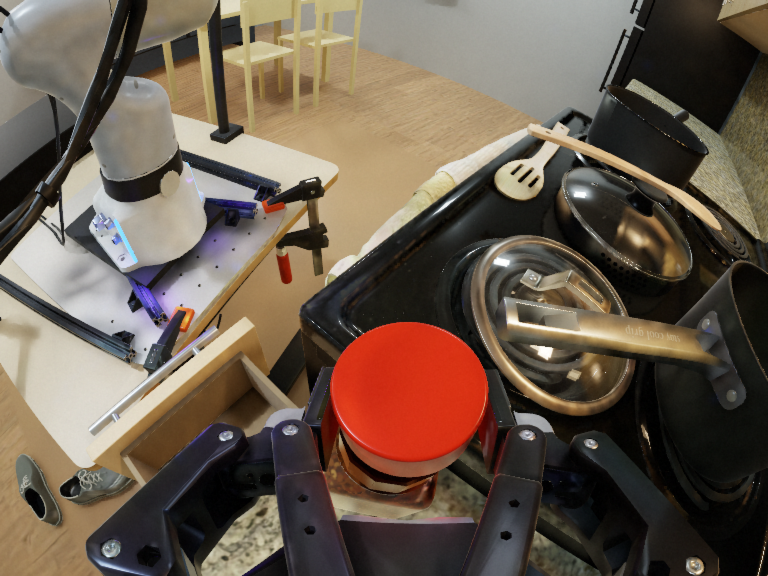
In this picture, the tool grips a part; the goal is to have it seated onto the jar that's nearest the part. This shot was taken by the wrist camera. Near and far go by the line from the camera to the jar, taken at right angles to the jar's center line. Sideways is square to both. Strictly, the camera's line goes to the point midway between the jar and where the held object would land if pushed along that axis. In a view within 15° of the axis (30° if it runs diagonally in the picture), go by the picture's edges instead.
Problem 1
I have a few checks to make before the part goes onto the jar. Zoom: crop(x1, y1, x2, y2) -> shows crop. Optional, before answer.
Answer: crop(280, 300, 490, 510)
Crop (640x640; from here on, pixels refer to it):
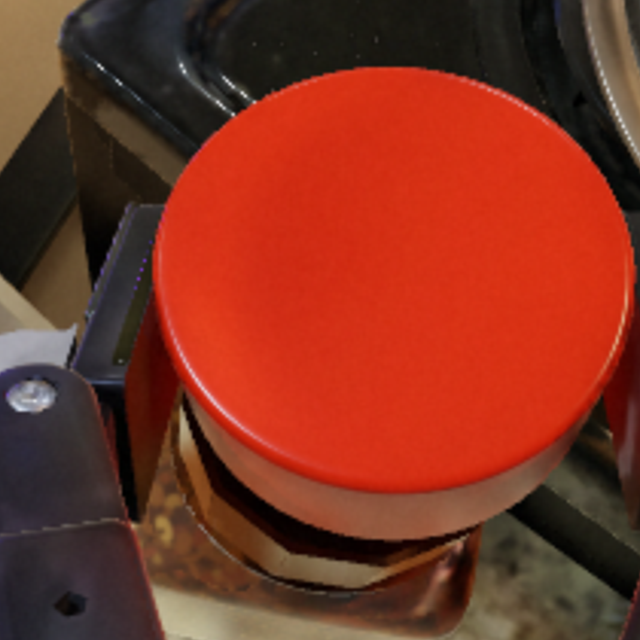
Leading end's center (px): (390, 346)
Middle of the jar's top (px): (362, 392)
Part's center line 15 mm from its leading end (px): (392, 305)
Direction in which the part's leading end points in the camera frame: [0.04, 0.63, 0.77]
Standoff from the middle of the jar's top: 6.5 mm
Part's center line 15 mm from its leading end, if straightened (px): (412, 307)
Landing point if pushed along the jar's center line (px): (381, 361)
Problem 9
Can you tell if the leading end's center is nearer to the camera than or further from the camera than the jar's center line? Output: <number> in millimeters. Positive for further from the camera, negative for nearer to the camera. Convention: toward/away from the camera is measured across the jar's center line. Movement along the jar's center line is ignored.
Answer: 5.5
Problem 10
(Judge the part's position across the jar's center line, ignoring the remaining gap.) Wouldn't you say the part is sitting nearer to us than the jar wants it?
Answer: No
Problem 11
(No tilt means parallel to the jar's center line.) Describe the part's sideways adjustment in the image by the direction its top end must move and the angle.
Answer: Right, 8.5°
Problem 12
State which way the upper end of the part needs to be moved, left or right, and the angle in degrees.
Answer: Right, 8.5 degrees
